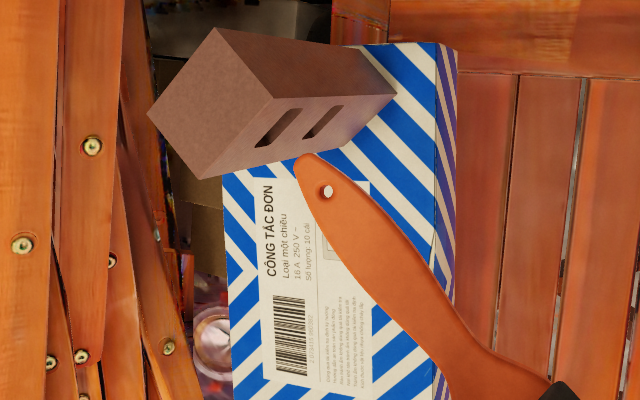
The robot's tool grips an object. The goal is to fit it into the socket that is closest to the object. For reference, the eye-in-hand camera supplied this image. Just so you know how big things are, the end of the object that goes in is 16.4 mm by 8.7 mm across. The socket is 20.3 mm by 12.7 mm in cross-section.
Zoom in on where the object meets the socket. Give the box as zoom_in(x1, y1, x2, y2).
zoom_in(220, 70, 470, 320)
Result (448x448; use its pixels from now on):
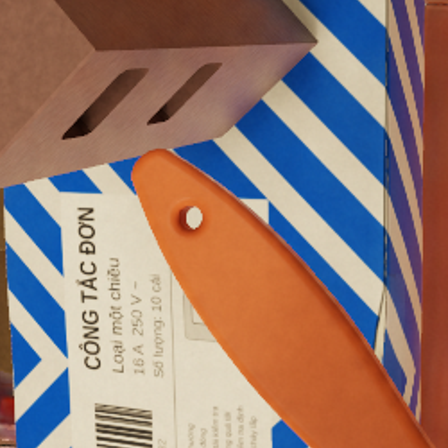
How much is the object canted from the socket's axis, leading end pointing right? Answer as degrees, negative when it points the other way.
1
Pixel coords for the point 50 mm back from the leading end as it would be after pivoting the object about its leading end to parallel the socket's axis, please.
(312, 358)
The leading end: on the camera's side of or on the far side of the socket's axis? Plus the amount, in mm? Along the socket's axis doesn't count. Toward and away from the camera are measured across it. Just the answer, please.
camera's side, 1.6 mm
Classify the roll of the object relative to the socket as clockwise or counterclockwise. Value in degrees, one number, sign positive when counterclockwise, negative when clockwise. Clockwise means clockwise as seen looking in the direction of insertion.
-15
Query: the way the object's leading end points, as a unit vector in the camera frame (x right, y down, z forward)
[-0.62, -0.77, 0.16]
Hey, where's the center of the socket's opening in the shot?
(105, 103)
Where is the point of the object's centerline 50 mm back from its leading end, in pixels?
(309, 361)
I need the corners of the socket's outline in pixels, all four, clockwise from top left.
(123, 69), (152, 67), (89, 135), (57, 140)
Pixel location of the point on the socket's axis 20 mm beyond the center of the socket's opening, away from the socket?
(169, 180)
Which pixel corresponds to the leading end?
(144, 156)
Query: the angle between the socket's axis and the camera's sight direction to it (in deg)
74°
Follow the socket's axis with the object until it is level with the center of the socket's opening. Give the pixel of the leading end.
(101, 104)
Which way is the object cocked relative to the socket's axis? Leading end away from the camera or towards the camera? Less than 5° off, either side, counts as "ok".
ok
